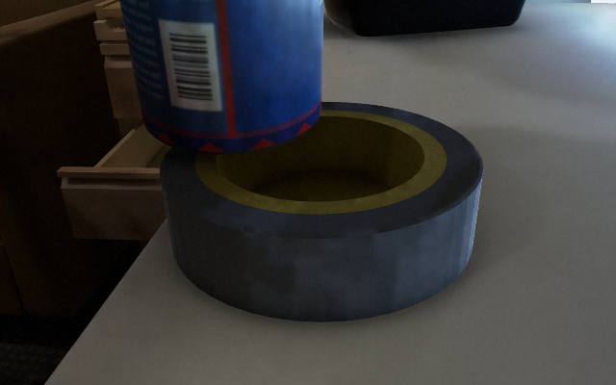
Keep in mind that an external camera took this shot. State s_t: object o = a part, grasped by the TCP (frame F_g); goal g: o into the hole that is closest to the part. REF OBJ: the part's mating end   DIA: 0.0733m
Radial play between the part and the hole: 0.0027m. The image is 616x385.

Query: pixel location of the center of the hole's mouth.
[319, 151]
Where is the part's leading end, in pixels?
[233, 110]
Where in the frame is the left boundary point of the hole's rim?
[216, 157]
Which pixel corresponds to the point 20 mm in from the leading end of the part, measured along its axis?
[229, 64]
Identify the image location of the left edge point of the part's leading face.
[144, 112]
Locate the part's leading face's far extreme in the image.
[236, 74]
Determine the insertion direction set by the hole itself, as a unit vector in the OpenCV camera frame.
[0.03, 0.88, 0.47]
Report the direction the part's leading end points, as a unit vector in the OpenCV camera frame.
[0.00, 0.81, 0.58]
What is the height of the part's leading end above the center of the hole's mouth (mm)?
9
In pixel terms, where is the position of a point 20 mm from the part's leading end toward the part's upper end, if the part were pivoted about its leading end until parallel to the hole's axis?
[229, 62]
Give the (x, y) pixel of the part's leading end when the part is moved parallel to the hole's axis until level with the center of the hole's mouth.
[235, 129]
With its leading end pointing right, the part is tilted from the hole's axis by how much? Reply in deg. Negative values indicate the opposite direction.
-1.1
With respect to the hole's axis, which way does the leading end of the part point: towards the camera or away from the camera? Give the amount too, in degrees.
7.8 degrees away
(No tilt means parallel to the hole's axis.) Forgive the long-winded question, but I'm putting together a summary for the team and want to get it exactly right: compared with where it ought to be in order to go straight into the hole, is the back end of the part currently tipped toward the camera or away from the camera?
Toward
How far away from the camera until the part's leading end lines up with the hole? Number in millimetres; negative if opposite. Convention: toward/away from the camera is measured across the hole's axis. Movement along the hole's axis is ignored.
-28
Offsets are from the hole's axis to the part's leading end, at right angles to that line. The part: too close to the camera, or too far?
Too far
